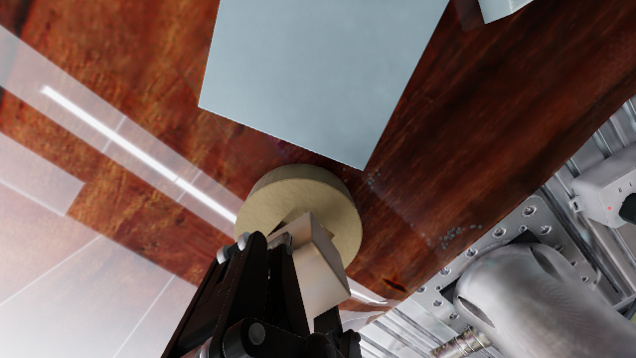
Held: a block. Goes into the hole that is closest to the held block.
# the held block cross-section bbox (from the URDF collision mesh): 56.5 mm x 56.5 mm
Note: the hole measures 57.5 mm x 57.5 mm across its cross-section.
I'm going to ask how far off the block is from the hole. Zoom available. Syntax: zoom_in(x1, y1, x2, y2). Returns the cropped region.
zoom_in(210, 160, 400, 350)
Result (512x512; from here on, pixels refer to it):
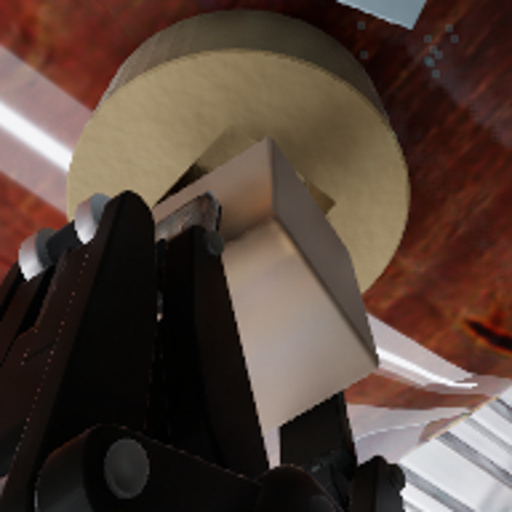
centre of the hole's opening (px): (240, 210)
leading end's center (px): (247, 234)
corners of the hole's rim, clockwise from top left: (231, 123), (337, 202), (248, 287), (142, 217)
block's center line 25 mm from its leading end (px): (245, 273)
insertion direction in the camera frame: [-0.04, -0.36, 0.93]
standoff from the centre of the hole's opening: 0.0264 m
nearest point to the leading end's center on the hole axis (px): (237, 253)
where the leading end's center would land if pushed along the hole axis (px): (248, 192)
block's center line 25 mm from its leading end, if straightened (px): (245, 283)

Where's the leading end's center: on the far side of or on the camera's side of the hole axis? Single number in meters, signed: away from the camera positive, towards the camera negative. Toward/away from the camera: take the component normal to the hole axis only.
-0.0088

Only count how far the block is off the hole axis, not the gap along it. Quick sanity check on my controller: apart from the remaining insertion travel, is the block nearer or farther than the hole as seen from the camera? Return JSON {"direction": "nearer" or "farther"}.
{"direction": "nearer"}

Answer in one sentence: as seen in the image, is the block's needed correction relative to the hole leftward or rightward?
Its needed correction is leftward.

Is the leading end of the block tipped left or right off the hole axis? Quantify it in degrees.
0 deg

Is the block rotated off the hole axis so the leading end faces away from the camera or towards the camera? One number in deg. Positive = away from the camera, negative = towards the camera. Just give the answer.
+9

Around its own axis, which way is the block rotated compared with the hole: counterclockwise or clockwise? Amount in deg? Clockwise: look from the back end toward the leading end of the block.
17 deg clockwise

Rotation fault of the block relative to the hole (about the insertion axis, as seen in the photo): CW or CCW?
CW
